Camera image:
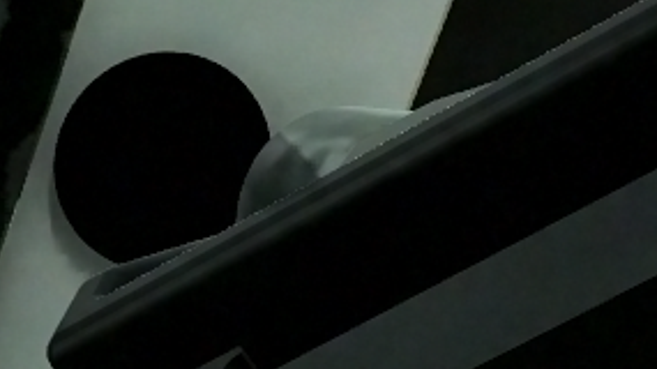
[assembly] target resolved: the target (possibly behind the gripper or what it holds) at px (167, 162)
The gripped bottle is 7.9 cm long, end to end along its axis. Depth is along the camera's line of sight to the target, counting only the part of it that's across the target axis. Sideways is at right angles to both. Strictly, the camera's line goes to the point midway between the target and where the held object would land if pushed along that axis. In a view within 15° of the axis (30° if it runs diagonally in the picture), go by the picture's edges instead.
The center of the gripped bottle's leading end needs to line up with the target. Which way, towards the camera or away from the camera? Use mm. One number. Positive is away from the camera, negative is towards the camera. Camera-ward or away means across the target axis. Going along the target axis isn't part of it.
-20
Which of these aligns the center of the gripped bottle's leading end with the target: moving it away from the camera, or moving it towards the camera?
Towards
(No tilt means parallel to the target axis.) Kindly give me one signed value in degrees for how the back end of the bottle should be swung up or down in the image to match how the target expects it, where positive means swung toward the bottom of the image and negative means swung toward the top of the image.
+4°
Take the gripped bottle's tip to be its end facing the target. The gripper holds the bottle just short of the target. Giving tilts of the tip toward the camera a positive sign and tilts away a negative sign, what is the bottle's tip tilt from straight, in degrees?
-3°
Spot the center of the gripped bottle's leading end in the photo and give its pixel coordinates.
[344, 218]
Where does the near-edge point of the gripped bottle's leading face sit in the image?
[247, 173]
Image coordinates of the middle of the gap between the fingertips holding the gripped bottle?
[474, 236]
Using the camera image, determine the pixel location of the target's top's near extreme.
[67, 116]
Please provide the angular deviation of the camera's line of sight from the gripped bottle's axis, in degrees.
24
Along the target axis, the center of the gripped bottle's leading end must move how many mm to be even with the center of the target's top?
21 mm
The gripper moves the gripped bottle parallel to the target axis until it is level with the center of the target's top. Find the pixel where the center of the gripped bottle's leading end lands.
[288, 193]
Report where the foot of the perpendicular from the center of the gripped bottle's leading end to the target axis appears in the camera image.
[215, 186]
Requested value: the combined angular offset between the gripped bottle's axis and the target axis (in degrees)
5
